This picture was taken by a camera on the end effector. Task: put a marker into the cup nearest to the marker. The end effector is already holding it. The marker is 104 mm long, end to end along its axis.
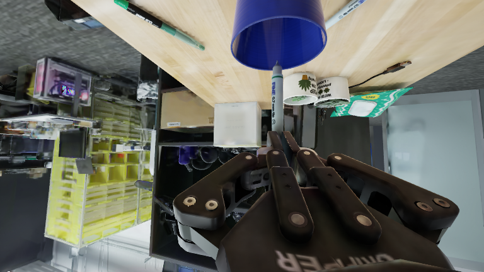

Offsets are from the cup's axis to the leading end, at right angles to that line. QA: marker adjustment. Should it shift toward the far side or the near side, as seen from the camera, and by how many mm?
Near side, 11.6 mm
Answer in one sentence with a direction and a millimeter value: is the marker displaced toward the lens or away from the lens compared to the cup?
It is displaced 11.6 mm away from the lens.
